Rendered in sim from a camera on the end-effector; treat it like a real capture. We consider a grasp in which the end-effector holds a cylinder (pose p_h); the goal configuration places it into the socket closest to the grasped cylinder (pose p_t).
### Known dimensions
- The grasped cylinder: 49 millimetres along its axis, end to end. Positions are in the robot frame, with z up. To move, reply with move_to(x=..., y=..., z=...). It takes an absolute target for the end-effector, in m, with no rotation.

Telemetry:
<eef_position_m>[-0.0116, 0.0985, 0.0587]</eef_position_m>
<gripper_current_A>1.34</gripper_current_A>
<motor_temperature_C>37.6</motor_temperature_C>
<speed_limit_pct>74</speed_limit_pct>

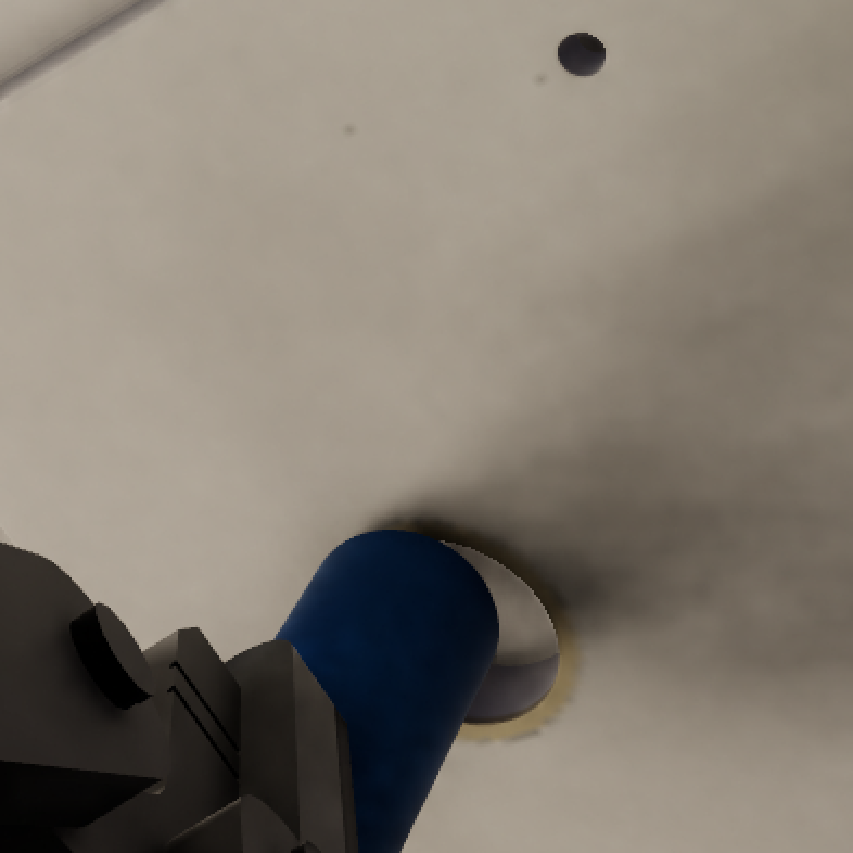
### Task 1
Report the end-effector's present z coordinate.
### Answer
0.0587
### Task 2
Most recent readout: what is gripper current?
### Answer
1.34 A
